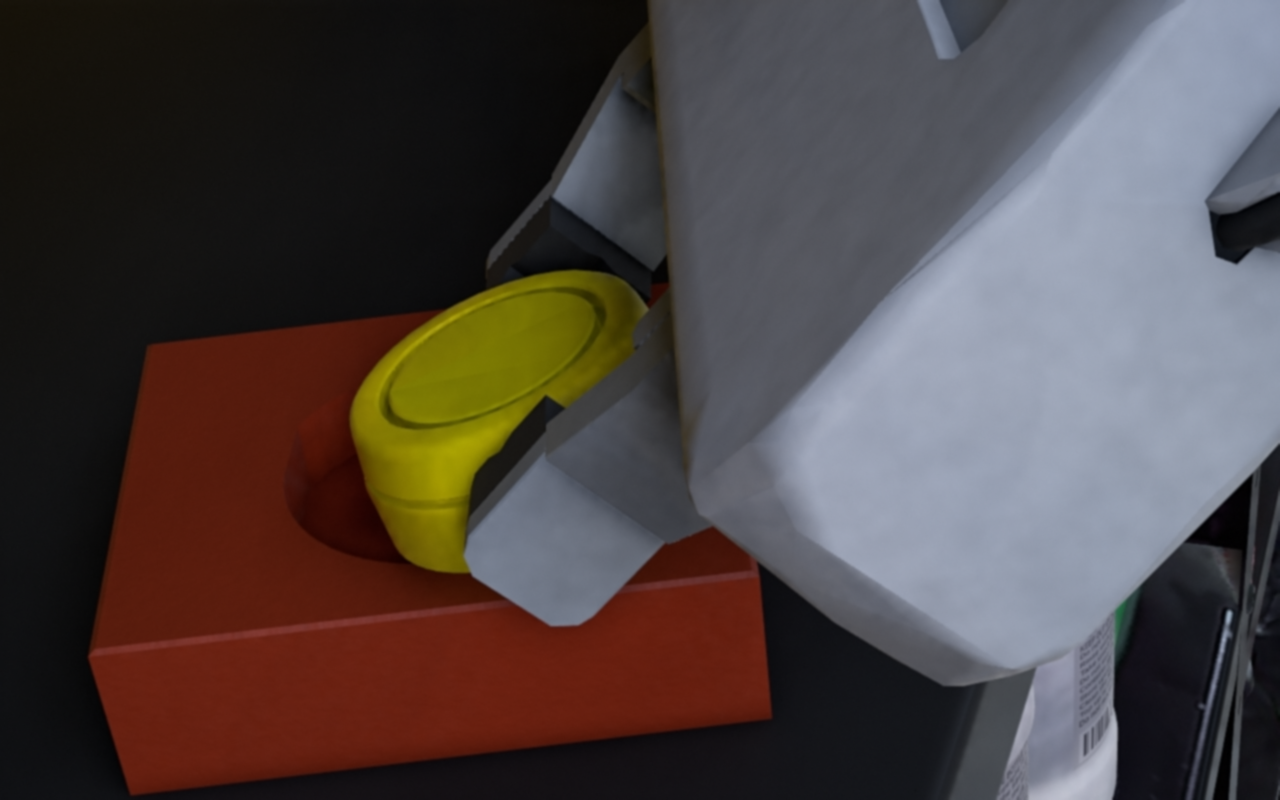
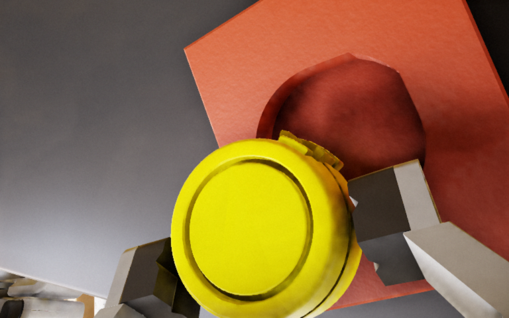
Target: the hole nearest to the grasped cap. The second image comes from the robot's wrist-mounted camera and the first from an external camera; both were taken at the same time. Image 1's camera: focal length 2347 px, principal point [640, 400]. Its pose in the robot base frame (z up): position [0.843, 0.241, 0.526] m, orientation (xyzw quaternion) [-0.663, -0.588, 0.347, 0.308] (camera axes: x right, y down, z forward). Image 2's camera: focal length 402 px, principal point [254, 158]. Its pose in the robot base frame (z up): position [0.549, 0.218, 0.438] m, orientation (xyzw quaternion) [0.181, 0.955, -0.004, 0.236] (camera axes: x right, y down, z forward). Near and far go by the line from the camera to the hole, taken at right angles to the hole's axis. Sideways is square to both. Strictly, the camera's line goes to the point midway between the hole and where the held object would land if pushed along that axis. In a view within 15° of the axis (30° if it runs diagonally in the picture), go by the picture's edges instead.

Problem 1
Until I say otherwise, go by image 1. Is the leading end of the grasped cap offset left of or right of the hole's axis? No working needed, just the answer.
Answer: right

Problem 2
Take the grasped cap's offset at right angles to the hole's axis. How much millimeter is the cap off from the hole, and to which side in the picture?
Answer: 13.4 mm to the right

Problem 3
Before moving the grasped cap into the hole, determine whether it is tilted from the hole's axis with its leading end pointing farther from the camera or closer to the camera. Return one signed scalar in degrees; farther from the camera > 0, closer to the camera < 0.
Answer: -8

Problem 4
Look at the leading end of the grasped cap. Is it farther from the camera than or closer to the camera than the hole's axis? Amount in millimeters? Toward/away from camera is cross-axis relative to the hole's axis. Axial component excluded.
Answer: 19.7 mm closer
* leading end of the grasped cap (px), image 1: [541, 467]
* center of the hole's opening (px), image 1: [438, 458]
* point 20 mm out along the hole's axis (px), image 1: [416, 339]
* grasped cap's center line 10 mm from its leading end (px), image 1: [510, 405]
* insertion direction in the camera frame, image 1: [0.10, 0.82, 0.57]
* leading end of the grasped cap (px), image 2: [278, 227]
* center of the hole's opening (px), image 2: [334, 145]
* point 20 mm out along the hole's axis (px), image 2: [308, 149]
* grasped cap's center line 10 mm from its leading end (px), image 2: [262, 224]
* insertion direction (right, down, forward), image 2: [0.45, -0.08, 0.89]
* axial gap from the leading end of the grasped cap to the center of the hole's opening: 9.9 mm
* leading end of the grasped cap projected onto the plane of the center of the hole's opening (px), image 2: [292, 219]
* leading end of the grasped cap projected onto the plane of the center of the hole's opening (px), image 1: [550, 526]

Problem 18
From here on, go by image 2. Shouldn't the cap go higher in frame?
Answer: Yes

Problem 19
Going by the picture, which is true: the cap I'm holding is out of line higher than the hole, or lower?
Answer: lower
